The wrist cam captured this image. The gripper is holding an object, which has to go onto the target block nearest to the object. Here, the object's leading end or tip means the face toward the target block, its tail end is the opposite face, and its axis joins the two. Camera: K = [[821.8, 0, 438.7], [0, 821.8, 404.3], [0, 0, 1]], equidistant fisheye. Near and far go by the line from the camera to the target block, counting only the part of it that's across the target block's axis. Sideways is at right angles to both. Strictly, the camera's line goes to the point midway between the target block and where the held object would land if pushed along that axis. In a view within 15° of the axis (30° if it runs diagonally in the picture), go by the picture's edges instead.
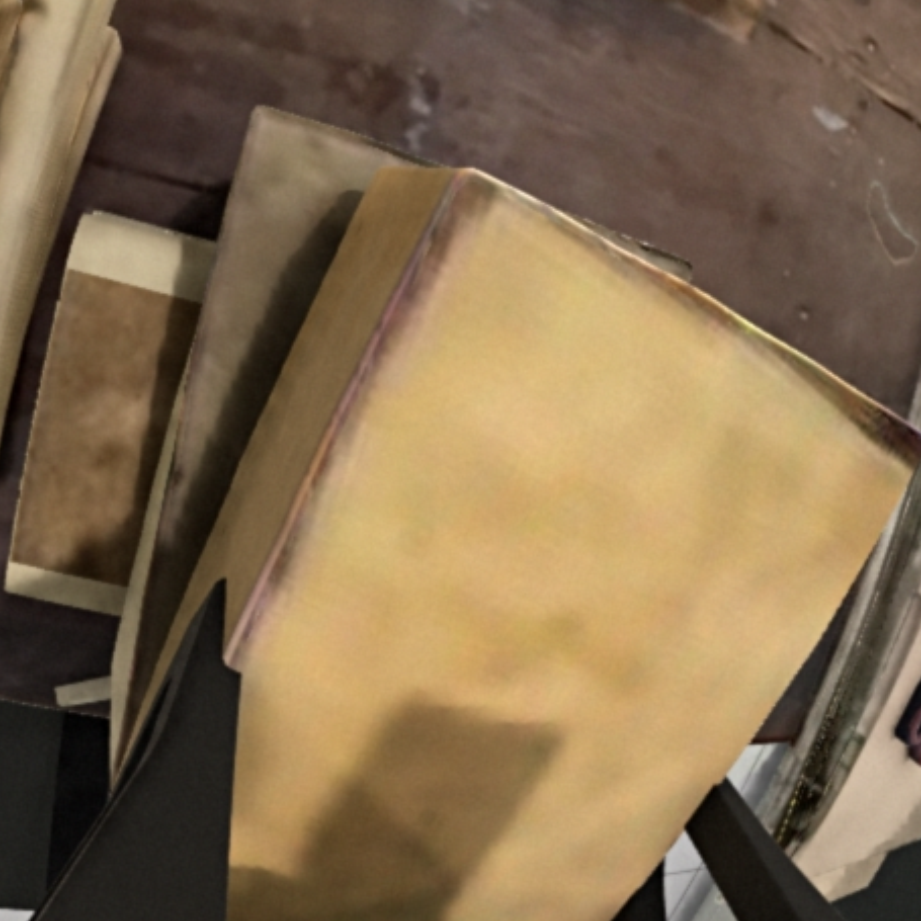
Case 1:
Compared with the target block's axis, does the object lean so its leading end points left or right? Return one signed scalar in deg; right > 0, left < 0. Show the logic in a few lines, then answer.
Leading end at [421, 602]
30 mm back along its center line: [465, 694]
If it were straight, that would be at [476, 689]
The difference has a component of 12.8 px left
At about 6.32 px/mm, that's 12.8 / 6.32 = 2.0 mm
Its tail end leans asin(2.0 / 30) = 4° that way, so its leading end points right
Final answer: 4

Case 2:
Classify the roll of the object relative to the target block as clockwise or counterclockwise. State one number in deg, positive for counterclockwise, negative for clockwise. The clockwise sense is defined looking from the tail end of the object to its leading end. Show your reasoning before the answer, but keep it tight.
Across its leading end, its midline runs from [285, 849] to [594, 268]
Matched to the target block, that would run from [327, 855] to [547, 246]
So it's rolled about 8° clockwise
Final answer: -8

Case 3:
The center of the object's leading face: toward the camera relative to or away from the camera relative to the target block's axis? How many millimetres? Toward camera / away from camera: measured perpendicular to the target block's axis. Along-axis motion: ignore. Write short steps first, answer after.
Leading end at [421, 602], target block at [385, 547]
Gap along the axis ≈ 12.5 mm
Pushed straight on, it lands at [403, 573]
Its miss has a component of 32.1 px away from the camera
Scale that way ≈ 4.34 px/mm
Offset = 32.1 / 4.34 = 7.4 mm
Final answer: 7.4 mm away

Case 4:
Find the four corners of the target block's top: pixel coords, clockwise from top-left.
[256, 100], [698, 263], [479, 831], [92, 799]

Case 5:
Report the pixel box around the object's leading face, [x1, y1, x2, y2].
[100, 154, 757, 877]

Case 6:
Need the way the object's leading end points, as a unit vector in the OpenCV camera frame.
[-0.25, -0.28, 0.93]
